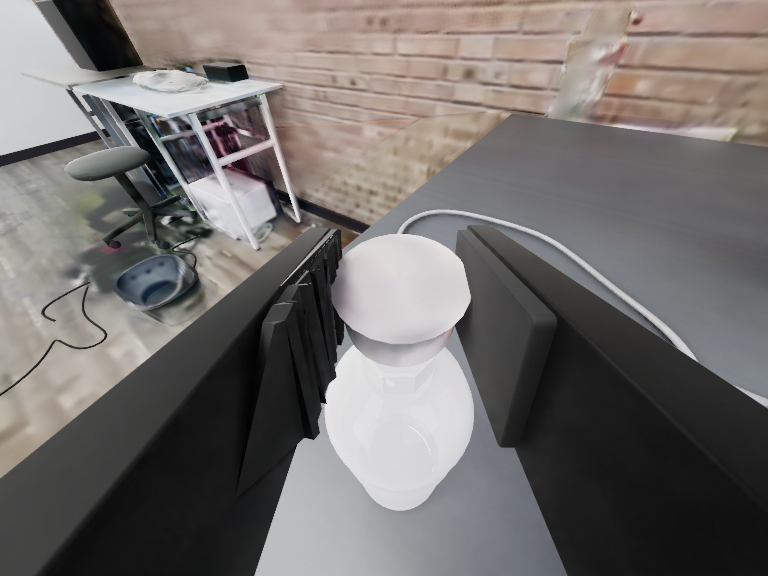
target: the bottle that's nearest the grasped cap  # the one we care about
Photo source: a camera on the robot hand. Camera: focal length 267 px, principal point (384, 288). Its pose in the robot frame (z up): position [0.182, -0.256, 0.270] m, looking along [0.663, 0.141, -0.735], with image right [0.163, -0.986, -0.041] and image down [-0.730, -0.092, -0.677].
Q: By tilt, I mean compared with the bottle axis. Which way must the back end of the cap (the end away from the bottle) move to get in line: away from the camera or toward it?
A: Away from the camera
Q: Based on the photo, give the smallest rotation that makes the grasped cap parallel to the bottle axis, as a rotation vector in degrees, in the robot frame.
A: [-1, 4, 0]
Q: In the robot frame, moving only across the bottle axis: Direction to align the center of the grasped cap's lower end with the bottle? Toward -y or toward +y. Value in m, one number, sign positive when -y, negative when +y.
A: 0.000
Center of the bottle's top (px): (397, 342)
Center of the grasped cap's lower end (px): (399, 315)
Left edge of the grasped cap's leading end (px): (346, 315)
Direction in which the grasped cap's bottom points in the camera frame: [0.03, 0.62, 0.79]
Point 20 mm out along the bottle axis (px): (397, 305)
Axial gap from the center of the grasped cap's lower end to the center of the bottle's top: 0.015 m
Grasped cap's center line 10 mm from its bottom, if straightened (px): (399, 293)
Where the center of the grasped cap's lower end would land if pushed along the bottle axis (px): (399, 343)
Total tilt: 4 degrees
